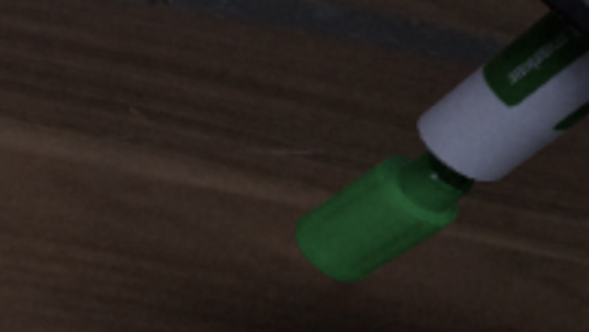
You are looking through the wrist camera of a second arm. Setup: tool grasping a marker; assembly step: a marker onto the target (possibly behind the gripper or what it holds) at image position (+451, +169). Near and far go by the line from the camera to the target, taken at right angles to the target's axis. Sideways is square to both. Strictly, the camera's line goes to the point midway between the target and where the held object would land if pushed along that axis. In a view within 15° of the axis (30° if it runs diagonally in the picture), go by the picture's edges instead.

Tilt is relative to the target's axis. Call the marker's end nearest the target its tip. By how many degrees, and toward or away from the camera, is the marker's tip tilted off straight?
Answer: 4 degrees, toward the camera.
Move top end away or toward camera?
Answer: toward
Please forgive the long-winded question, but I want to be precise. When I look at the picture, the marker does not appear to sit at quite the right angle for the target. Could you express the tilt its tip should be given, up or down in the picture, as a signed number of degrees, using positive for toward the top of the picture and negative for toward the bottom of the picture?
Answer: +4°
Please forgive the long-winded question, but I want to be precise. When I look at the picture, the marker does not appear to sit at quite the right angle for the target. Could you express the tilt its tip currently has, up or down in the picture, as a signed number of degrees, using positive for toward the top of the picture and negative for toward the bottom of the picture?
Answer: -4°
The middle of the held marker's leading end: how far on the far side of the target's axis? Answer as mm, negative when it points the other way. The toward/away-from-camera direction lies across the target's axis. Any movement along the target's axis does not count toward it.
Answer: -1.4
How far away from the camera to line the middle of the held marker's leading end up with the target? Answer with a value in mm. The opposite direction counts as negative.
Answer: 1.4
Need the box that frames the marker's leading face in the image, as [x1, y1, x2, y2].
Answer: [415, 114, 502, 183]
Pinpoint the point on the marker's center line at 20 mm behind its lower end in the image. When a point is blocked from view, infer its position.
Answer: [560, 69]
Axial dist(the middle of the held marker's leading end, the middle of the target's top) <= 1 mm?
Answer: No
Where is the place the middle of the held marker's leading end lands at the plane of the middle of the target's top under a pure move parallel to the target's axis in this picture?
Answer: [437, 162]
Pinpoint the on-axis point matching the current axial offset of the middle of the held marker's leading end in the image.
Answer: [472, 155]
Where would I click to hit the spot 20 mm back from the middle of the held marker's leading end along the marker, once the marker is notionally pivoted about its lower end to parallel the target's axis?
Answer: [564, 77]
